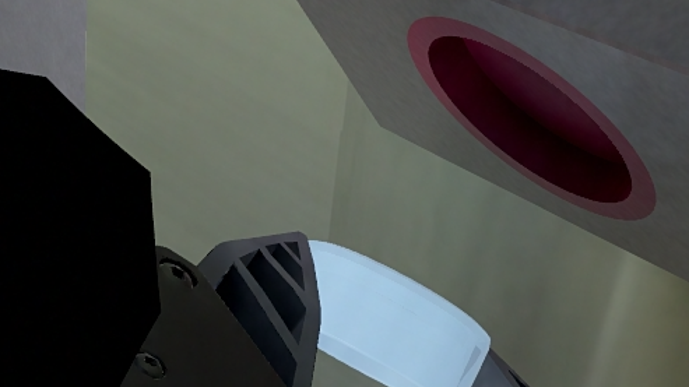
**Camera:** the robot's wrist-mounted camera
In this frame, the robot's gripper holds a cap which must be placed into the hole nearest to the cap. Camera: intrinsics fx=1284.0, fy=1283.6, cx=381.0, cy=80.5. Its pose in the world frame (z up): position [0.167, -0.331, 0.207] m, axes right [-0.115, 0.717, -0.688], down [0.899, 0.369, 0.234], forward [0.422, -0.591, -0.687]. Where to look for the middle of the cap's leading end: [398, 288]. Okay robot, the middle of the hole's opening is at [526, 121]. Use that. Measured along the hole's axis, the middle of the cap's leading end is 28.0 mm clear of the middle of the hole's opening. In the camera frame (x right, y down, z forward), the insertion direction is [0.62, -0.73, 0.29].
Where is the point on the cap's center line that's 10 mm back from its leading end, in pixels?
[367, 347]
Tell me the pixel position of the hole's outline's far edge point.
[503, 151]
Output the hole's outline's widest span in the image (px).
249 px
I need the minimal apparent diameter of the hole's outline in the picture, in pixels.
83 px
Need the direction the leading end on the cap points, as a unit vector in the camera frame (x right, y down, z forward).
[0.47, -0.84, 0.27]
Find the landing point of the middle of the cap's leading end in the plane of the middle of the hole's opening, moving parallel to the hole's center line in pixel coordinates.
[507, 150]
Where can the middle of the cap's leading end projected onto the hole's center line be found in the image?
[409, 270]
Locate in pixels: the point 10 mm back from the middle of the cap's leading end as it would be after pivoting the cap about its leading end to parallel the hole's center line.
[357, 340]
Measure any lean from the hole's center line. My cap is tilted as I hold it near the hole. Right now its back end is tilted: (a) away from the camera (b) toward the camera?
a
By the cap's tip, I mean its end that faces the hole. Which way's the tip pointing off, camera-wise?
Toward the camera.
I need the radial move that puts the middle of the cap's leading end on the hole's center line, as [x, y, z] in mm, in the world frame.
[-11.2, 8.2, 8.6]
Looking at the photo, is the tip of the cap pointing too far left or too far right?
It's pointing too far left.
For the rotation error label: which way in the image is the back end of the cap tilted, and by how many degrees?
Right, 10.5°
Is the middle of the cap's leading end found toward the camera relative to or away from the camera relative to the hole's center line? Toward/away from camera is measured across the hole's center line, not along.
Away
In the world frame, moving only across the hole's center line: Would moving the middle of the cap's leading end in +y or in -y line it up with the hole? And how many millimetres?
+y, 8 mm
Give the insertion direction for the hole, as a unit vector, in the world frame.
[-0.61, 0.00, -0.79]
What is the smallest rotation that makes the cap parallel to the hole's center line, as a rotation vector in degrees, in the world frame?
[6, -7, -5]
